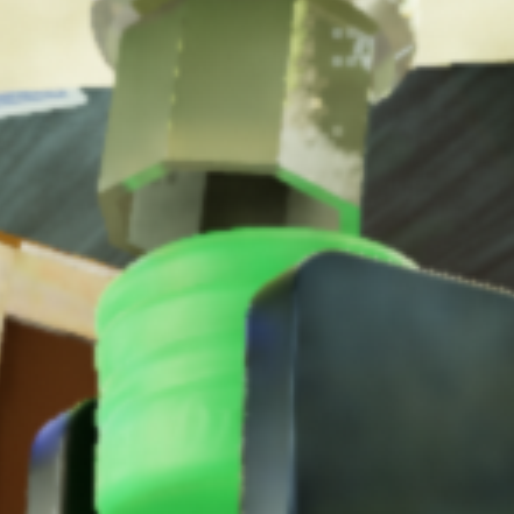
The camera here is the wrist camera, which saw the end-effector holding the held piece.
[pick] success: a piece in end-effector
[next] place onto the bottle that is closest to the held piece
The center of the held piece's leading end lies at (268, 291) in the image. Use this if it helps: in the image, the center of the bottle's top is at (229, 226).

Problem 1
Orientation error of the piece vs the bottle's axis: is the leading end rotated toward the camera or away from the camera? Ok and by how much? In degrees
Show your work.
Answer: If it were straight, the piece would be seen about 64° from end-on
It's seen about 67° from end-on
Its tail end leans 67 - 64 = 3° away from the camera, so its leading end points toward the camera
So: 3° toward

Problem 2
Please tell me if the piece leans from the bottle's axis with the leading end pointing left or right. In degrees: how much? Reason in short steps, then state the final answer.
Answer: Leading end at (268, 291)
10 mm back along its center line: (270, 417)
If it were straight, that would be at (255, 414)
The difference has a component of 15.6 px right
At about 13.8 px/mm, that's 15.6 / 13.8 = 1.1 mm
Its tail end leans asin(1.1 / 10) = 6° that way, so its leading end points left
So: 6° left

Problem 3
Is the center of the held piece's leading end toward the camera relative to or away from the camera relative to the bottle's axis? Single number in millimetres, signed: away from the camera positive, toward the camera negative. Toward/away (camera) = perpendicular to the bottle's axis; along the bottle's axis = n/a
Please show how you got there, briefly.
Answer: Leading end at (268, 291), bottle at (229, 226)
Gap along the axis ≈ 3.8 mm
Pushed straight on, it lands at (273, 246)
Its miss has a component of 15.0 px away from the camera
Scale that way ≈ 6.18 px/mm
Offset = 15.0 / 6.18 = 2.4 mm
So: +2.4

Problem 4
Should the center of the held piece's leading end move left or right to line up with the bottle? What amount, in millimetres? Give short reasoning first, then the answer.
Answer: Leading end at (268, 291), bottle at (229, 226)
Gap along the axis ≈ 3.8 mm
Pushed straight on, it lands at (273, 246)
Its miss has a component of 45.3 px right
Scale that way ≈ 13.34 px/mm
Offset = 45.3 / 13.34 = 3.4 mm
So: 3.4 mm left

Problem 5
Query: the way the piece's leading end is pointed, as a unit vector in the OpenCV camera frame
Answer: [0.03, -0.93, 0.37]

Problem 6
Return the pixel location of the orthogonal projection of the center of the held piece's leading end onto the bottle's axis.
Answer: (224, 272)
